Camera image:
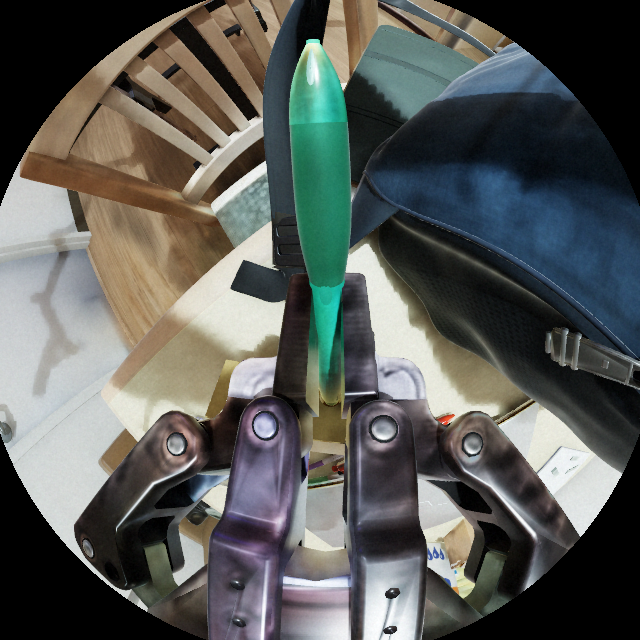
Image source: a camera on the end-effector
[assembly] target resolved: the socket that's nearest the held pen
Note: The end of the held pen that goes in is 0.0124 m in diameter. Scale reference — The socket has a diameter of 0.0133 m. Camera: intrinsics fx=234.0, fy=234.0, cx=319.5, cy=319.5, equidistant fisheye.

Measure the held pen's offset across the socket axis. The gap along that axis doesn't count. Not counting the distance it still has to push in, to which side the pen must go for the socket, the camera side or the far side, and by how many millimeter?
To the far side, 3.7 mm.
